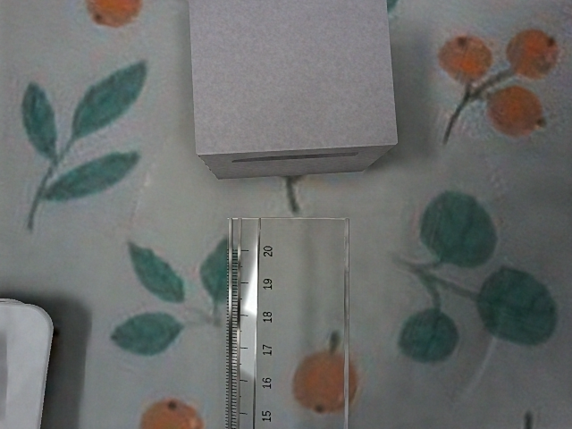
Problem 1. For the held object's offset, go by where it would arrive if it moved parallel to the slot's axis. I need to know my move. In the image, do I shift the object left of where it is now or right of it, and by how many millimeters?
Right of it, 3.6 mm
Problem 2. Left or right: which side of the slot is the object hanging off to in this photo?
left
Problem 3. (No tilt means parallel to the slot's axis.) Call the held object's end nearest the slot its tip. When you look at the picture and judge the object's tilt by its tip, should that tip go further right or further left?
The tip should go further left.
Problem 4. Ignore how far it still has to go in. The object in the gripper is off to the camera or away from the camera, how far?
To the camera, 8.1 mm.
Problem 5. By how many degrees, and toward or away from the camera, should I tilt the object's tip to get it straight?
3 degrees, away from the camera.
